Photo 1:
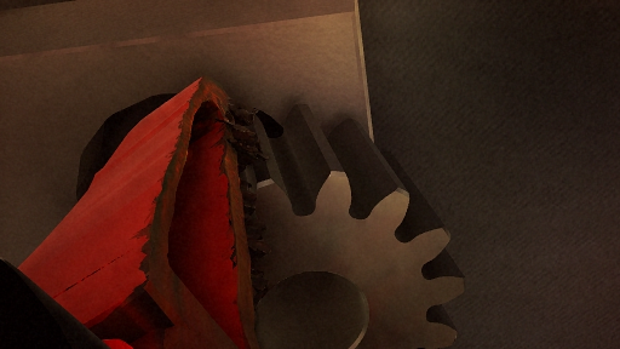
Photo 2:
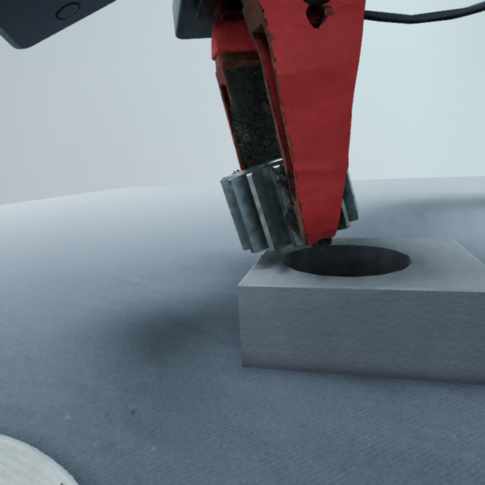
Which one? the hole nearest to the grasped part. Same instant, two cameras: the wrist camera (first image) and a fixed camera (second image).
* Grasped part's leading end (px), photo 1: (281, 228)
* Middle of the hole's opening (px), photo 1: (200, 205)
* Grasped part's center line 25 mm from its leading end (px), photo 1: (310, 320)
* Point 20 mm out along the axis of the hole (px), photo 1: (178, 279)
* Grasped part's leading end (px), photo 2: (299, 230)
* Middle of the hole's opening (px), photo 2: (344, 258)
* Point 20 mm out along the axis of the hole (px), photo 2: (344, 201)
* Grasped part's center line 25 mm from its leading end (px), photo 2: (279, 161)
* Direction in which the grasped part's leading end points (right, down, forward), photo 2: [0.30, 0.93, 0.22]
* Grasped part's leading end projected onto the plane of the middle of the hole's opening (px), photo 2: (300, 258)
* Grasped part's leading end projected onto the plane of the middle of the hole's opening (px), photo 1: (286, 192)
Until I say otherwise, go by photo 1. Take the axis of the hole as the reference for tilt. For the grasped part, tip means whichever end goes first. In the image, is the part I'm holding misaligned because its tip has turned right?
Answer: No
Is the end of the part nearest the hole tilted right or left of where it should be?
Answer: left
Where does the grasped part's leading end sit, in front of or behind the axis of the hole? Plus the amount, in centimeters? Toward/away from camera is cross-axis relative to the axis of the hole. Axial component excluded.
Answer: In front, 0.64 cm
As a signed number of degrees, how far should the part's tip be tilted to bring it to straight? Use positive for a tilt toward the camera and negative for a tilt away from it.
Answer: +10°
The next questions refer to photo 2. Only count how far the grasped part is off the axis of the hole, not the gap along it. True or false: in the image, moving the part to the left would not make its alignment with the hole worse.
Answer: False
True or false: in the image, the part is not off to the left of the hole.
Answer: False
